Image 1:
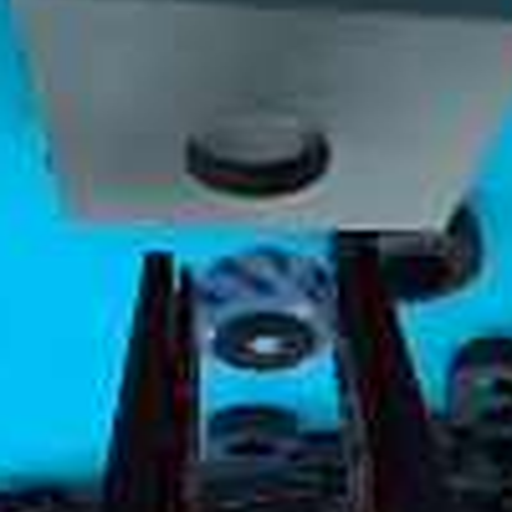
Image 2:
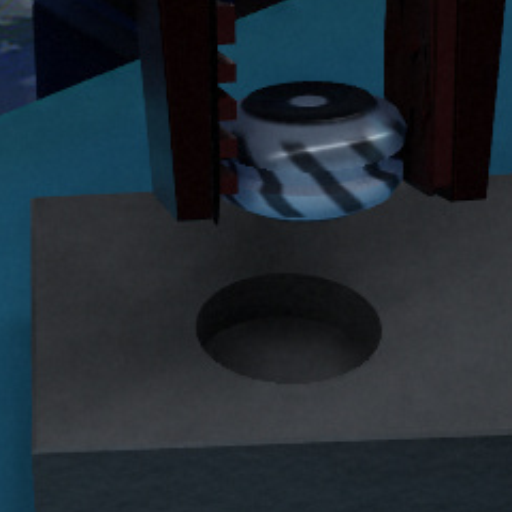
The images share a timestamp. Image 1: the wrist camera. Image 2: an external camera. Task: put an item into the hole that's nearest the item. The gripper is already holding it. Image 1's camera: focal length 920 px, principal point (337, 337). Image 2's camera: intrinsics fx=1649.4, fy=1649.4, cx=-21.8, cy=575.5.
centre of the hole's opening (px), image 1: (258, 159)
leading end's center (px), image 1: (263, 281)
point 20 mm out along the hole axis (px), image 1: (261, 270)
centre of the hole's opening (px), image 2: (287, 326)
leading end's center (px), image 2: (304, 199)
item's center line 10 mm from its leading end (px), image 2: (308, 117)
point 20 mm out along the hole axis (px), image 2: (298, 192)
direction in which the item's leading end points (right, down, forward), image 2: [0.07, 0.84, 0.54]
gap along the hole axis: 21 mm
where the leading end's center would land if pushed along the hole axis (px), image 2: (293, 338)
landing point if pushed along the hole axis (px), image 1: (259, 168)
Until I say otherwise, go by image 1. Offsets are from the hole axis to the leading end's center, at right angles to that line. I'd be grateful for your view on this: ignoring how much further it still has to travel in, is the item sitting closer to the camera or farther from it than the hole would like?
farther
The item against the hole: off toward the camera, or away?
away
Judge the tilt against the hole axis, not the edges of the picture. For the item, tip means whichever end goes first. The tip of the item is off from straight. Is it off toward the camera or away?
away
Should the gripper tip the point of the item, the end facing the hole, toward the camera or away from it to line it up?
Toward the camera
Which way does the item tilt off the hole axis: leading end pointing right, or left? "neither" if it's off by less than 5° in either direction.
neither
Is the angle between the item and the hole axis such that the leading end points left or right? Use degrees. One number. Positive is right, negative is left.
-1
